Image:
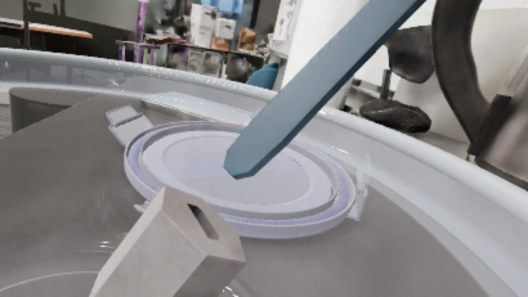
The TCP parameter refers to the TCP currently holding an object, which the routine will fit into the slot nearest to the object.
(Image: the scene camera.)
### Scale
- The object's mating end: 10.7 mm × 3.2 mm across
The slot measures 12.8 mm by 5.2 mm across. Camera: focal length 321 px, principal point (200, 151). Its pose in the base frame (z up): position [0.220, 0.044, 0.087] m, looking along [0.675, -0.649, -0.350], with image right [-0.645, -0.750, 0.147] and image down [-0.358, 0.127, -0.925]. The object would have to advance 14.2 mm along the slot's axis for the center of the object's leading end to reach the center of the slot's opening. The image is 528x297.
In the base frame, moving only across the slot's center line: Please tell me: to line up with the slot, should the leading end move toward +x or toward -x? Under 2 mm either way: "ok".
ok
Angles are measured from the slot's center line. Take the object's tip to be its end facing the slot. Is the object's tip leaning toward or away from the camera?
It's leaning toward the camera.
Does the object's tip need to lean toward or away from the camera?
It needs to lean away from the camera.
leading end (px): (229, 173)
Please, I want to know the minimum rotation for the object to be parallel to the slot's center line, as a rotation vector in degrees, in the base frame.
[-9, 1, -2]
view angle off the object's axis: 85.5°
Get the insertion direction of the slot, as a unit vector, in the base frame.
[0.25, 0.40, -0.88]
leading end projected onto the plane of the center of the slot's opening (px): (193, 218)
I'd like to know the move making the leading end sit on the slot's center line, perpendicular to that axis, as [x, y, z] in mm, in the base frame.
[-0.4, -3.4, -1.6]
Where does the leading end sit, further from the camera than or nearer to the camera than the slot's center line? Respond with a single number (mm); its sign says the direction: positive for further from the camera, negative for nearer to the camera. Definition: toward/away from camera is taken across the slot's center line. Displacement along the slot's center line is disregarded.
-3
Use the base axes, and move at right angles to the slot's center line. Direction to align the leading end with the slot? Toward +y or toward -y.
-y
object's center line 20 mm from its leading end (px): (291, 110)
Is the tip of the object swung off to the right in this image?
No.
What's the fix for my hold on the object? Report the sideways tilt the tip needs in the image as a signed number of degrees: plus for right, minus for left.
5.6°
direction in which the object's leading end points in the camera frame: [-0.69, 0.72, 0.09]
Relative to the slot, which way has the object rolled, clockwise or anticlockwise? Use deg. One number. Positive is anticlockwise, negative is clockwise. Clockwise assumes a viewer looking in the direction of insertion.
2.7
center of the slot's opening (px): (203, 221)
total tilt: 9.5°
